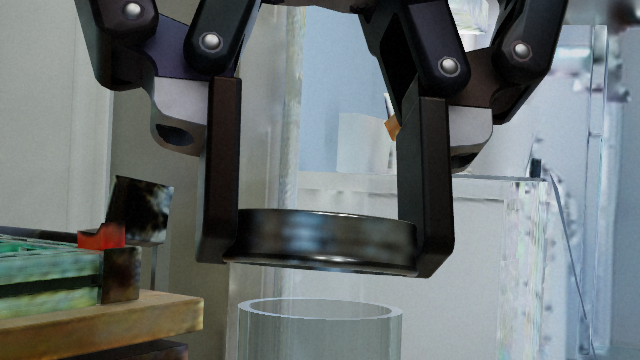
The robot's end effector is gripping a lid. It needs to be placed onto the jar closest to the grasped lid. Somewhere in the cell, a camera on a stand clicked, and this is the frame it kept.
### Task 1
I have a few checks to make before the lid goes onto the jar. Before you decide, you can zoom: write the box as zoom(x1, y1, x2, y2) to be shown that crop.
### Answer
zoom(170, 40, 490, 360)
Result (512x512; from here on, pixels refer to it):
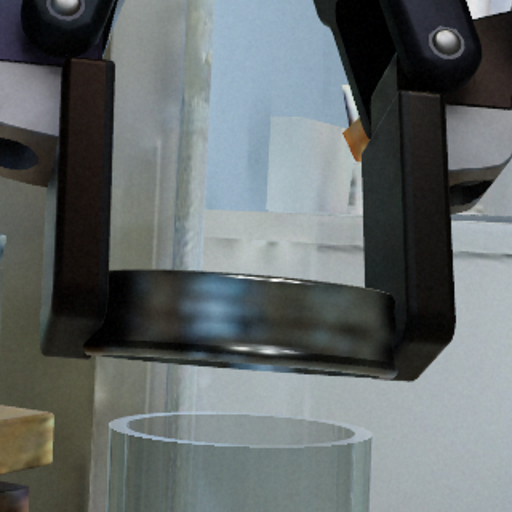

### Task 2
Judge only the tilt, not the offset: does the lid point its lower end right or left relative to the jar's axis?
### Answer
left

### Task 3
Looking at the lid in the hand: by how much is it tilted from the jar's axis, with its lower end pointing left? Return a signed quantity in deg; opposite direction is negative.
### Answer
2

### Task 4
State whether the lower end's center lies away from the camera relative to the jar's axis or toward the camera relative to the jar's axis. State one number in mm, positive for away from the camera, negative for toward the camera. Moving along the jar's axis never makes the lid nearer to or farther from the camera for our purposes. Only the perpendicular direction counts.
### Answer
-4.0

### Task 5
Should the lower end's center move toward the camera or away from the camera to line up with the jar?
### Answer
away

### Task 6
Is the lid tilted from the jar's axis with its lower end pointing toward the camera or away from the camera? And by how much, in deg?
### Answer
7 degrees toward

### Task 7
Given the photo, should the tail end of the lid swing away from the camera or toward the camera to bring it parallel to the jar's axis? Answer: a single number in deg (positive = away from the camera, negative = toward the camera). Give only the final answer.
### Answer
-7

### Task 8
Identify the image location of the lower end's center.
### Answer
(239, 366)

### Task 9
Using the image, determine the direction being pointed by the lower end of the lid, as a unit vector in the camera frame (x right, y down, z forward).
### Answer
[-0.08, 0.99, -0.11]

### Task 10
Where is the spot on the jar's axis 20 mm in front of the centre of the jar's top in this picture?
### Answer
(245, 286)

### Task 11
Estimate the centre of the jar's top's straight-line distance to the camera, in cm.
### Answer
24.2 cm

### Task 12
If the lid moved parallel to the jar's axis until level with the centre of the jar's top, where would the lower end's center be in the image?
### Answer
(237, 431)

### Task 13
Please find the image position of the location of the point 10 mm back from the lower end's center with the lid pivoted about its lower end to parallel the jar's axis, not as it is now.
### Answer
(242, 294)
